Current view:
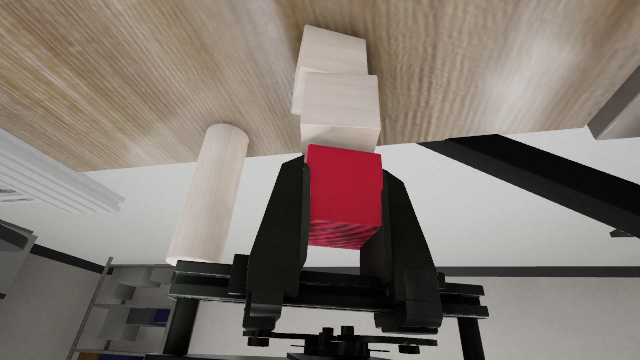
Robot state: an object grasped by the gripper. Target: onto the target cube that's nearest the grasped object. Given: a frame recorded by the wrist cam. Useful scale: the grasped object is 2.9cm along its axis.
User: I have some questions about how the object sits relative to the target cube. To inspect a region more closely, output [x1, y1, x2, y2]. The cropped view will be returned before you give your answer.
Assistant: [280, 90, 440, 250]
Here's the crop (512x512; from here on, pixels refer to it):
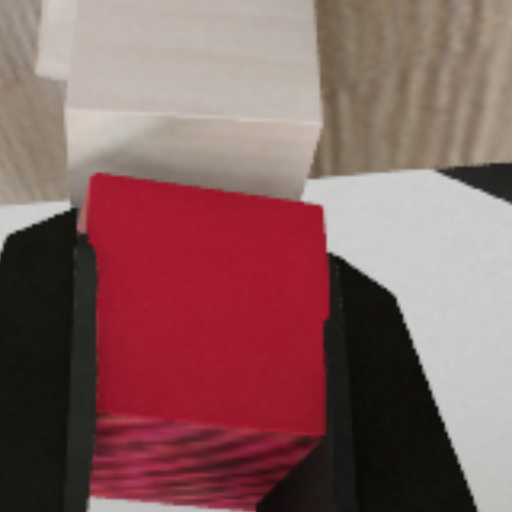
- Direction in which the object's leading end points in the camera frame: [0.04, -0.87, 0.49]
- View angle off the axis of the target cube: 54°
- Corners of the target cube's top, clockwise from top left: (62, 112), (325, 125), (285, 263), (72, 252)
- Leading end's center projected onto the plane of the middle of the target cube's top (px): (183, 222)
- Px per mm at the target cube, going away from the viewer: 4.7
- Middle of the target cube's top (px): (185, 195)
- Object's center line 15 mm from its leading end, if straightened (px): (180, 353)

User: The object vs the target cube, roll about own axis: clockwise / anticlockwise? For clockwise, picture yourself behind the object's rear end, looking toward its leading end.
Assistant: Clockwise

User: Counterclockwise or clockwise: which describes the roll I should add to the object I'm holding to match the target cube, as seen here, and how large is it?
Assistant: Counterclockwise, 10°.

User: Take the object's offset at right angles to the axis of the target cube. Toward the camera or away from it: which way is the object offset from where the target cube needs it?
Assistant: Away

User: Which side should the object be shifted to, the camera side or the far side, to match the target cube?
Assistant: The camera side, 6 mm.

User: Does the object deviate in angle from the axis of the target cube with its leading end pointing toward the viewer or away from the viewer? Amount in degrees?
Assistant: 1° toward

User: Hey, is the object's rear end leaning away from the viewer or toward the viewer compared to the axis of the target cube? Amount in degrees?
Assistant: 1° away
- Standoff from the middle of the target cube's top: 4 mm
